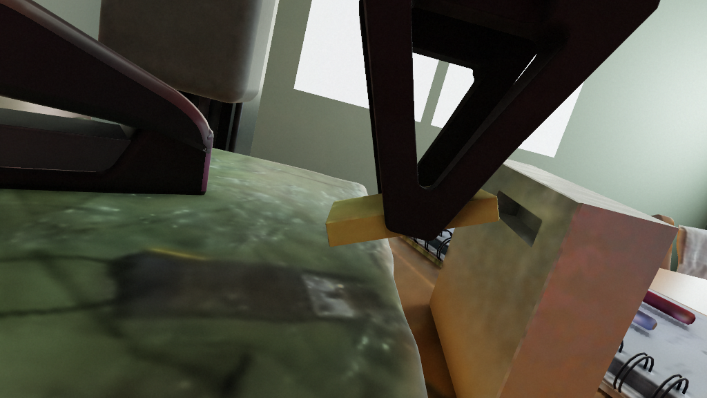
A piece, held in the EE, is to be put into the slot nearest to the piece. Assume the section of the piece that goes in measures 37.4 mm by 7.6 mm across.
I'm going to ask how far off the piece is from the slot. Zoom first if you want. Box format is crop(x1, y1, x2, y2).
crop(290, 0, 670, 380)
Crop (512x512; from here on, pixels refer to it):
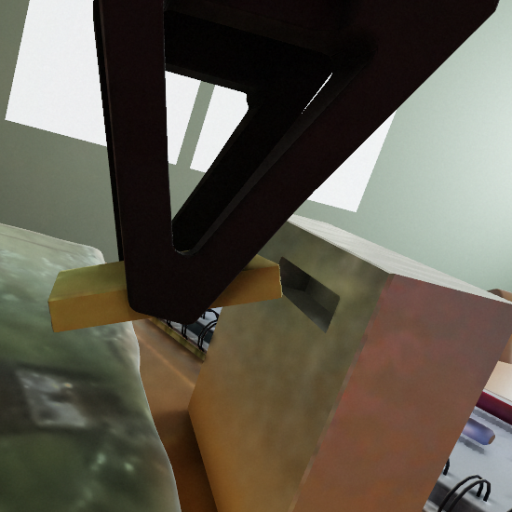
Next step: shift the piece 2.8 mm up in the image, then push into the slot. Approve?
No. That move goes the wrong way. Swing the piece's rear end 23° up in the image and 2° closer to the camera, pivoting on its leading end. Twist it 5° clockwise, as seen from its rear end. Move the piece 2.8 mm down in the image. Then push it straight in.
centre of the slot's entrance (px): (301, 289)
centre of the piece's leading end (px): (256, 265)
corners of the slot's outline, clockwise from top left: (281, 254), (340, 297), (325, 333), (271, 283)
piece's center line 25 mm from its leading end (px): (156, 280)
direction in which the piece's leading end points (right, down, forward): [0.99, -0.15, -0.03]
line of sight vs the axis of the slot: 66°
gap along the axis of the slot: 12.6 mm
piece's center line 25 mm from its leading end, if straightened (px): (159, 240)
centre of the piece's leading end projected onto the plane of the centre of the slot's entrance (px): (304, 278)
